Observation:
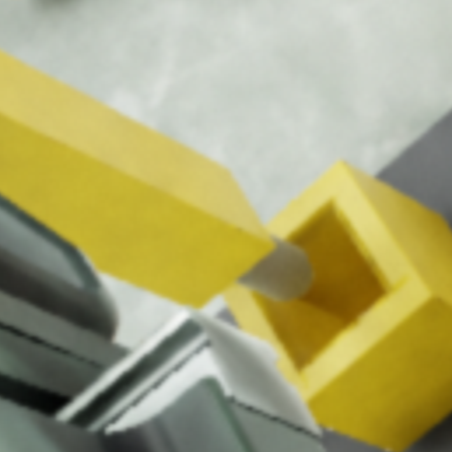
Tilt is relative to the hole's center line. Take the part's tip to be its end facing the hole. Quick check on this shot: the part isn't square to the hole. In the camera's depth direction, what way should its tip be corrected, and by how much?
Toward the camera, 2°
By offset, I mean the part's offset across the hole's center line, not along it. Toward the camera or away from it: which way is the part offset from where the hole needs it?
Away
